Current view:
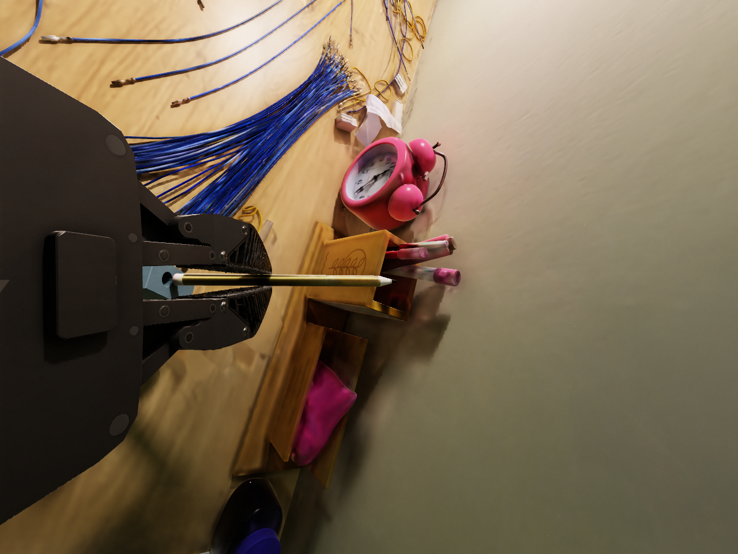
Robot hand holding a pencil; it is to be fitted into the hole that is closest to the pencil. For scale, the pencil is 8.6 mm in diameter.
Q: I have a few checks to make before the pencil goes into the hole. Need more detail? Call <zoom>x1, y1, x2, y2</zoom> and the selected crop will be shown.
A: <zoom>130, 240, 230, 340</zoom>
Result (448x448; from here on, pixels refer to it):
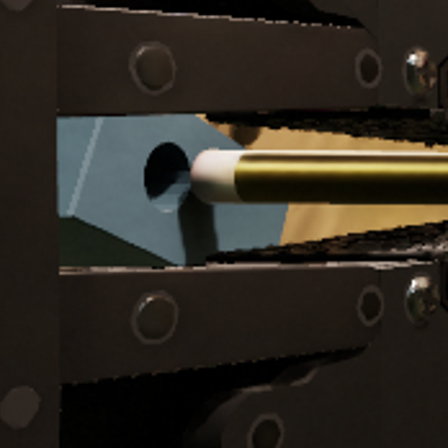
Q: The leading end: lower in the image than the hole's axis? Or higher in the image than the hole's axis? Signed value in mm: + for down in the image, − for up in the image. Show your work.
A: Leading end at (203, 176), hole at (168, 176)
Gap along the axis ≈ 2.0 mm
Pushed straight in, it lands at (190, 176)
Its miss has a component of 0.7 px up in the image
Scale that way ≈ 6.33 px/mm
Offset = 0.7 / 6.33 = 0.1 mm
So: -0.1
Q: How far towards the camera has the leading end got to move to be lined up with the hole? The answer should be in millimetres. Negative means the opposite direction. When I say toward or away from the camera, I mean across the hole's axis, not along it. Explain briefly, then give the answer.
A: Leading end at (203, 176), hole at (168, 176)
Gap along the axis ≈ 2.0 mm
Pushed straight in, it lands at (190, 176)
Its miss has a component of 21.9 px farther from the camera
Scale that way ≈ 4.21 px/mm
Offset = 21.9 / 4.21 = 5.2 mm
So: +5.2
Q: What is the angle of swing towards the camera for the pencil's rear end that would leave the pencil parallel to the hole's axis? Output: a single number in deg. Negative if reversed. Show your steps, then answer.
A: Leading end at (203, 176)
30 mm back along its center line: (400, 178)
If it were straight, that would be at (398, 178)
The difference has a component of 1.6 px farther from the camera
At about 2.92 px/mm, that's 1.6 / 2.92 = 0.5 mm
Its rear end leans asin(0.5 / 30) = 1° that way, so its leading end points closer to the camera
So: +1
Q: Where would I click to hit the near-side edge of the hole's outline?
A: (143, 176)
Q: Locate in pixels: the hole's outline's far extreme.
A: (191, 177)
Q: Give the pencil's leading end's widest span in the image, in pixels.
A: 53 px
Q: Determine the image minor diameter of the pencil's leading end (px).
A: 33 px
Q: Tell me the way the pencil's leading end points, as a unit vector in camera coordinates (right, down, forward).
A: [-0.99, -0.01, -0.12]
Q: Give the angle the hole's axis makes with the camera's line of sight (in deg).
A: 58 deg
